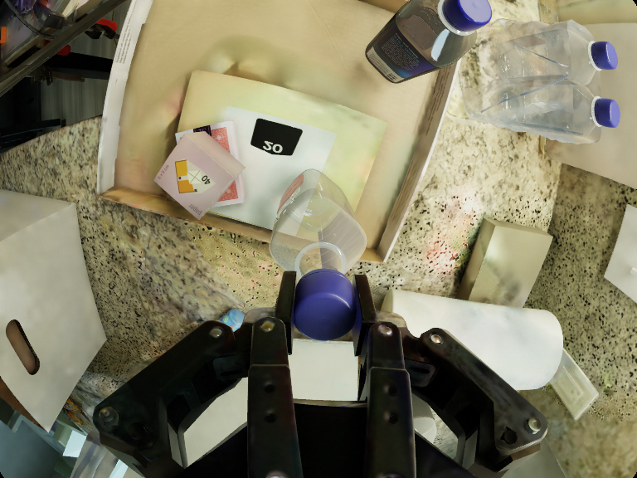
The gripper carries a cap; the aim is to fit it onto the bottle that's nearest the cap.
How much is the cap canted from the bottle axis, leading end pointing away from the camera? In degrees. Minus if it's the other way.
1
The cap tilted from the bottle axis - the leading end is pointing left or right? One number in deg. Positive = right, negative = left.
4
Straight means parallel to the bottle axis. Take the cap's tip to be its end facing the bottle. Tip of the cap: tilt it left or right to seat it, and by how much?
Left by 4°
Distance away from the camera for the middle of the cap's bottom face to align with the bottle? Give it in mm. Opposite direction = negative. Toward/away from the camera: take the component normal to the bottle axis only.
5
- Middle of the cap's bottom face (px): (324, 292)
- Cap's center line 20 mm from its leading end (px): (324, 317)
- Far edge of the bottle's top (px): (324, 298)
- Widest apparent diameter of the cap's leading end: 58 px
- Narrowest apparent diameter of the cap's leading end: 47 px
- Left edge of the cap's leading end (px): (295, 294)
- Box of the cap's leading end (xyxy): [295, 267, 353, 314]
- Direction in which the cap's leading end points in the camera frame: [0.01, -0.41, 0.91]
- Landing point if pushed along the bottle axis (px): (322, 274)
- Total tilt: 4 degrees
